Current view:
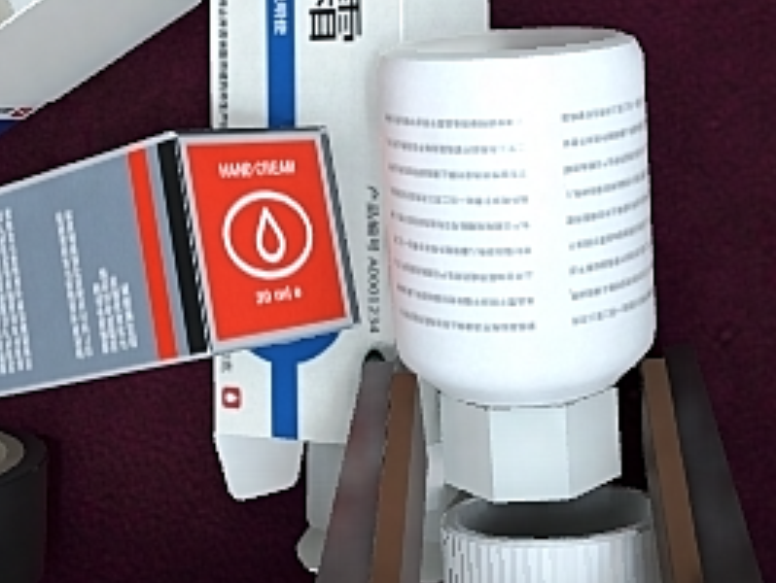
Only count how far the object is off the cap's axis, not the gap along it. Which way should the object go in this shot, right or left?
It should go right.
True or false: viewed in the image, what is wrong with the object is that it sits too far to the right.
False
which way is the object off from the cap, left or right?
left
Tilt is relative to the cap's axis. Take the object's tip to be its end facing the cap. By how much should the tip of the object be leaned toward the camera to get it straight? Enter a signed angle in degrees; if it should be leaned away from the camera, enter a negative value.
9°
